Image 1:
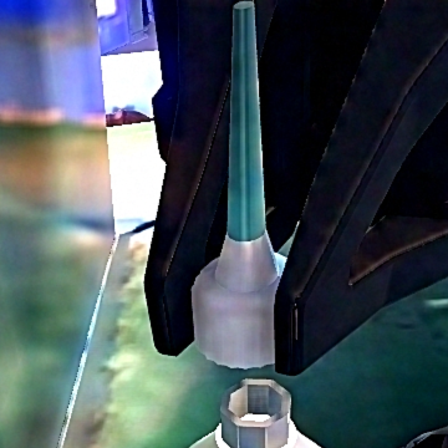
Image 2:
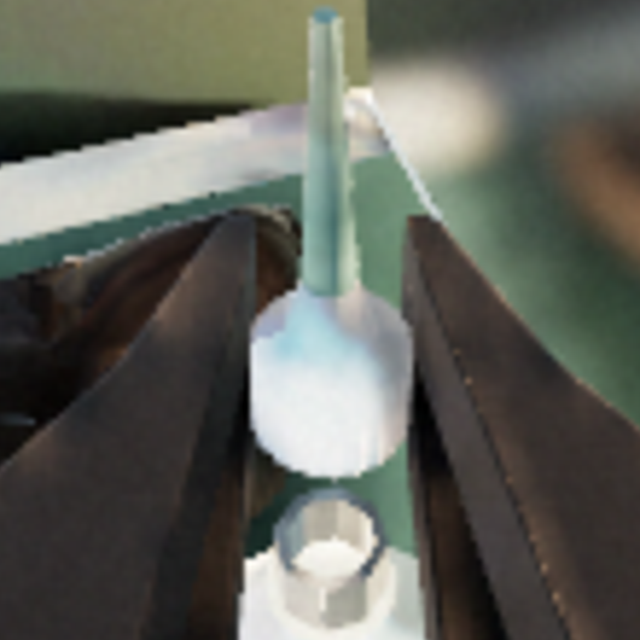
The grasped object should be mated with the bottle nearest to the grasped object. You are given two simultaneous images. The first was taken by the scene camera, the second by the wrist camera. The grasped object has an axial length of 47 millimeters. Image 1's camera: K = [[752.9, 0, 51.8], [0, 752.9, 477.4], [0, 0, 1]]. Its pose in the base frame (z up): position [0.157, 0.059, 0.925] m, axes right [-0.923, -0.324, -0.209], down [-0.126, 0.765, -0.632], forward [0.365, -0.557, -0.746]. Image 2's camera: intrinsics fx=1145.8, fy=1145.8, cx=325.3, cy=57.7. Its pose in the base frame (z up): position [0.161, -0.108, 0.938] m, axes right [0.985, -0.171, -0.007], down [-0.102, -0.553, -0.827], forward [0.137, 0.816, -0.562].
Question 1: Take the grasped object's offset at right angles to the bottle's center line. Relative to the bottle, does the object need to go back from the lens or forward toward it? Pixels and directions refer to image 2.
Forward toward the lens, 2.7 mm.
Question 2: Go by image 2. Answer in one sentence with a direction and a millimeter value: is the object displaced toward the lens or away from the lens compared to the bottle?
It is displaced 2.7 mm away from the lens.
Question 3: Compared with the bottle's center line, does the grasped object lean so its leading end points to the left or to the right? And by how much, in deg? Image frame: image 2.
right, 0.4 degrees
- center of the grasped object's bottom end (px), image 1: (247, 334)
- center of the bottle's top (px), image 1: (255, 402)
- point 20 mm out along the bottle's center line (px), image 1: (254, 311)
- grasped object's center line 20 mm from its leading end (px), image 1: (246, 221)
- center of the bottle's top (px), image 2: (330, 537)
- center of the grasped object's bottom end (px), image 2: (331, 409)
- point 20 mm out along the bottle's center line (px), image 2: (329, 415)
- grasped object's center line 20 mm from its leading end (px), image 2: (328, 265)
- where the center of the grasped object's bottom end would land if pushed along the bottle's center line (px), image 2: (332, 514)
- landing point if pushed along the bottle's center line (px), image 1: (249, 412)
